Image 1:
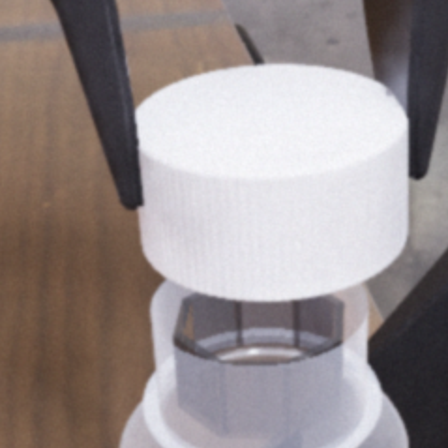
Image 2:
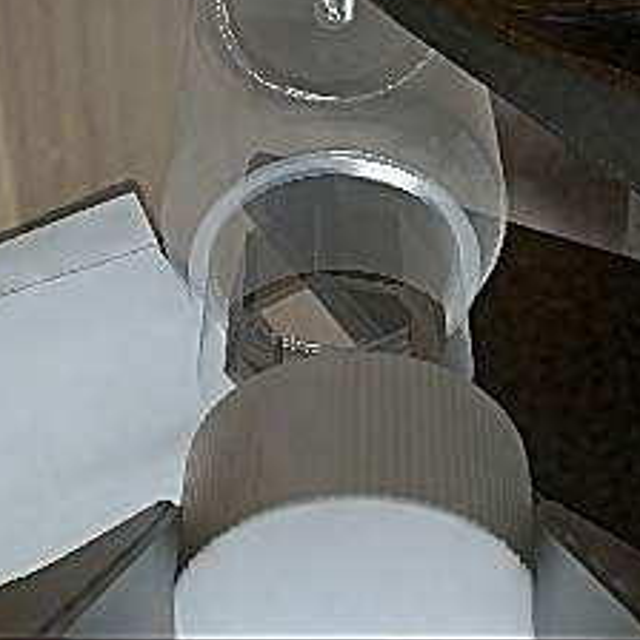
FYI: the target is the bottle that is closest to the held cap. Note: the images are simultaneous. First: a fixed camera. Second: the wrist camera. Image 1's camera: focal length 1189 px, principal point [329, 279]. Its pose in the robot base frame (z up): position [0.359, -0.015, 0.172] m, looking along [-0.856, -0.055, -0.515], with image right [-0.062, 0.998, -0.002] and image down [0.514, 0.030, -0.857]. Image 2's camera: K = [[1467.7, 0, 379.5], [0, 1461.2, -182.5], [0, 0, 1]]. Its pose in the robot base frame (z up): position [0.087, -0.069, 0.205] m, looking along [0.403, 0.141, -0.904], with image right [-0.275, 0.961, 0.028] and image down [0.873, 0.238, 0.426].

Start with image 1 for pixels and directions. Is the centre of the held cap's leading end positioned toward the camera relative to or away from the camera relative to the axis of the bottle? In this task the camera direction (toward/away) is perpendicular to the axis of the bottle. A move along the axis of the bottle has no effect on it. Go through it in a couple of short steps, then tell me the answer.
Image 1: leading end at [275, 231], bottle at [259, 317]
Image 2: leading end at [356, 477], bottle at [334, 357]
Let g be the gap along the axis, d the offset away from image 1's camera, and s the offset to the right in image 1
s ≈ 2.6 mm
In image 1 it looks 11.9 mm out along the axis: 0.84 g + 0.54 d = 11.9
In image 2 it looks 12.2 mm out along the axis: 0.71 g - 0.69 d + 0.1 s = 12.2
Solving: g = 15.2 mm, d = -1.6 mm
Answer: toward
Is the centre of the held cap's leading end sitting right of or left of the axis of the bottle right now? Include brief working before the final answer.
Leading end at [275, 231], bottle at [259, 317]
Gap along the axis ≈ 15.2 mm
Pushed straight on, it lands at [277, 323]
Its miss has a component of 17.9 px right
Scale that way ≈ 6.81 px/mm
Offset = 17.9 / 6.81 = 2.6 mm
Answer: right
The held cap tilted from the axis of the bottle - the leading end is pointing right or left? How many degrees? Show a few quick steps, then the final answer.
Leading end at [275, 231]
10 mm back along its center line: [271, 167]
If it were straight, that would be at [273, 167]
The difference has a component of 1.4 px left
At about 7.39 px/mm, that's 1.4 / 7.39 = 0.2 mm
Its back end leans asin(0.2 / 10) = 1° that way, so its leading end points right
Answer: right, 1°
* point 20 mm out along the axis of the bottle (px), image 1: [255, 196]
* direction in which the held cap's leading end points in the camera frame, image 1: [0.02, 0.86, 0.52]
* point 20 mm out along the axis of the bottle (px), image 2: [334, 502]
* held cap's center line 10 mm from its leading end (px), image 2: [356, 559]
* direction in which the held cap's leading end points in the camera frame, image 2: [-0.01, -0.43, 0.90]
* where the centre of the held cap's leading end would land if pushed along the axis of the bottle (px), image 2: [355, 369]
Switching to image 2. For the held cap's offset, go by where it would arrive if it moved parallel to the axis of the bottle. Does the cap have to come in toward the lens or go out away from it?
in
